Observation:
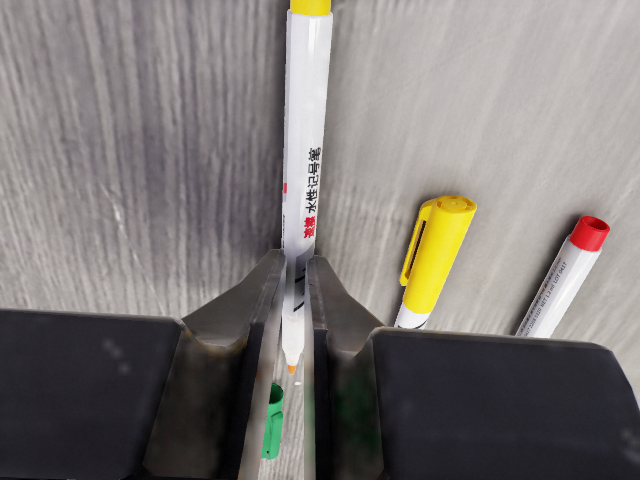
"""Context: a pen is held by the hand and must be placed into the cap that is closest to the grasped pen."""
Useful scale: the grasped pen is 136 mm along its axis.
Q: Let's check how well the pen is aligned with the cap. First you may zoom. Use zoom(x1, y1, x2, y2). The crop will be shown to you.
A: zoom(240, 310, 340, 410)
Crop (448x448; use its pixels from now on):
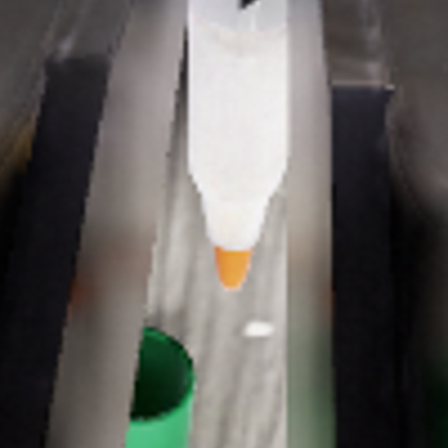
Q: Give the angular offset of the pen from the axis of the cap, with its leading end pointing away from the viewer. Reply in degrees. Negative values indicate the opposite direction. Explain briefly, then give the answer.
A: Leading end at (231, 284)
30 mm back along its center line: (243, 43)
If it were straight, that would be at (268, 42)
The difference has a component of 4.3 px toward the viewer
At about 9.28 px/mm, that's 4.3 / 9.28 = 0.5 mm
Its rear end leans asin(0.5 / 30) = 1° that way, so its leading end points away from the viewer
Answer: 1
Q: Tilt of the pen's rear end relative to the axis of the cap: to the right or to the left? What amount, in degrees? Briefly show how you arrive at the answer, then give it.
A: Leading end at (231, 284)
30 mm back along its center line: (243, 43)
If it were straight, that would be at (268, 42)
The difference has a component of 24.1 px to the left
At about 12.78 px/mm, that's 24.1 / 12.78 = 1.9 mm
Its rear end leans asin(1.9 / 30) = 4° that way, so its leading end points to the right
Answer: left, 4 deg
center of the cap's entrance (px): (136, 374)
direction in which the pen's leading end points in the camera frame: [-0.07, 0.80, 0.60]
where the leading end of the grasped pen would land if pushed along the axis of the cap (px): (216, 382)
